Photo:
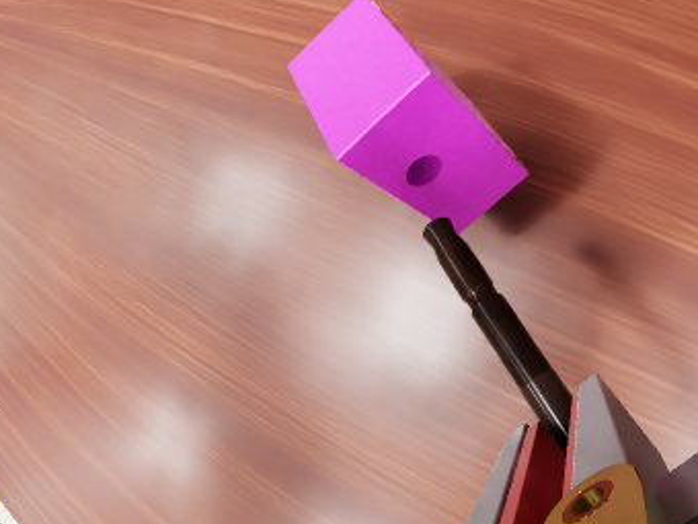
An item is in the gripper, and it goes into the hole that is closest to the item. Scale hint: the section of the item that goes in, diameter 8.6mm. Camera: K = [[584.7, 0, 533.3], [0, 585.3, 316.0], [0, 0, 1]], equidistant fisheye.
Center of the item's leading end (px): [435, 226]
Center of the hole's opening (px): [424, 170]
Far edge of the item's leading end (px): [440, 233]
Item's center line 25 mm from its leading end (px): [490, 309]
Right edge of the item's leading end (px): [449, 217]
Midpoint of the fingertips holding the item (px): [585, 452]
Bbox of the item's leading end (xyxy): [420, 214, 450, 237]
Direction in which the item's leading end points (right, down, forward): [-0.55, -0.79, 0.27]
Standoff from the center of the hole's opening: 17 mm
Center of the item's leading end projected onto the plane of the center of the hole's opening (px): [407, 182]
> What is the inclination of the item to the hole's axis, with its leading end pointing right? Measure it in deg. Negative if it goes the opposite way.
0
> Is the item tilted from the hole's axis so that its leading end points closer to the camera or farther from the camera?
Closer
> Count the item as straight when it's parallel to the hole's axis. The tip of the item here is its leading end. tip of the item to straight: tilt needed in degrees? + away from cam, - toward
+7°
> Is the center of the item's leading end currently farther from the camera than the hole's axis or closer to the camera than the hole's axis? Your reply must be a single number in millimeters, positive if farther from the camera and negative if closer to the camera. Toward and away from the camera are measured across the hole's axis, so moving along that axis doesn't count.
0
